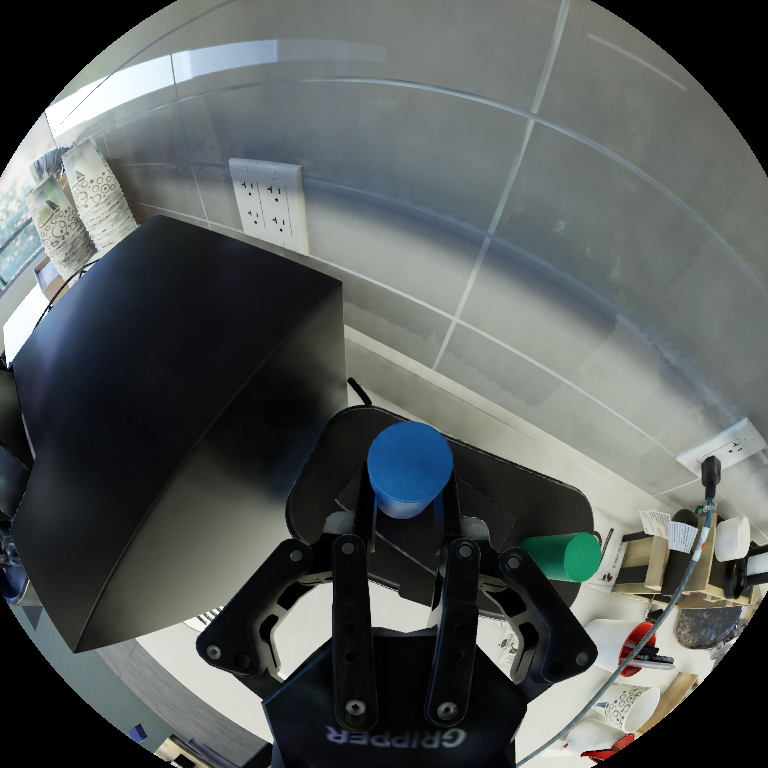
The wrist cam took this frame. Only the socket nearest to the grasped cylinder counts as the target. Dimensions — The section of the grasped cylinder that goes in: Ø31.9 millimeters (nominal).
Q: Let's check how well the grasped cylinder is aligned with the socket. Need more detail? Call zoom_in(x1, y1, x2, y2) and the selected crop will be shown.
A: zoom_in(330, 440, 440, 550)
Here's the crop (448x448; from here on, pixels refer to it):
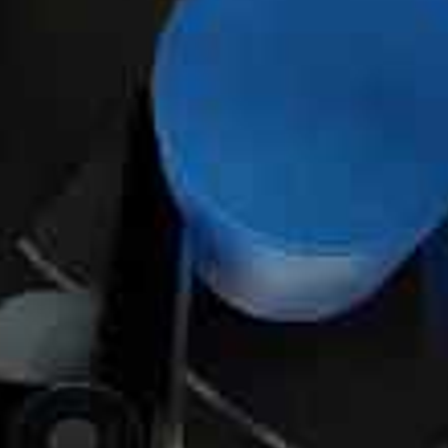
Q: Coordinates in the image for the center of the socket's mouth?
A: (272, 211)
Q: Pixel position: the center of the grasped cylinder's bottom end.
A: (294, 209)
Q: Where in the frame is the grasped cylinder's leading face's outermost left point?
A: (177, 209)
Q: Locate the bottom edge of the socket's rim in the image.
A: (273, 329)
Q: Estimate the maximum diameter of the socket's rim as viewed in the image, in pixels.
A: 237 px
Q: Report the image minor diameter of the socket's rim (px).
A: 229 px
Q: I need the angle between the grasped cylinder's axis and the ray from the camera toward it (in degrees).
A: 10°
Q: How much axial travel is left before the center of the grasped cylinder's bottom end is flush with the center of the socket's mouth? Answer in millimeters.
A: Can't tell exactly from nearly end-on: probably 0 to 11 mm. A side view would help.
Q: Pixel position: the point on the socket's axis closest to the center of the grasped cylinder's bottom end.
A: (277, 204)
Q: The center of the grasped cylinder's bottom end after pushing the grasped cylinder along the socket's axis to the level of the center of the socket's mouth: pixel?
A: (288, 215)
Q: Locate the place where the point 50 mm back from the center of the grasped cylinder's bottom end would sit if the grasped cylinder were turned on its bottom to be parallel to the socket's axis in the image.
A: (366, 132)
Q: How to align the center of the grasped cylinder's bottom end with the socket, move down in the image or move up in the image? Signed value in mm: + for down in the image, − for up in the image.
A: -0.6
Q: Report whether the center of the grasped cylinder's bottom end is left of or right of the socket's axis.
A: right
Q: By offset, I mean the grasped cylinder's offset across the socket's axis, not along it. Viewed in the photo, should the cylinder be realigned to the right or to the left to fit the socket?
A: Left
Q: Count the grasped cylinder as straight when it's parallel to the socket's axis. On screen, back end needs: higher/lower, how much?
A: Lower, 2°
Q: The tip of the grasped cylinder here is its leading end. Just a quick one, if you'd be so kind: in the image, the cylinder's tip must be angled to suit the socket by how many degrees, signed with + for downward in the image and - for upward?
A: -2°
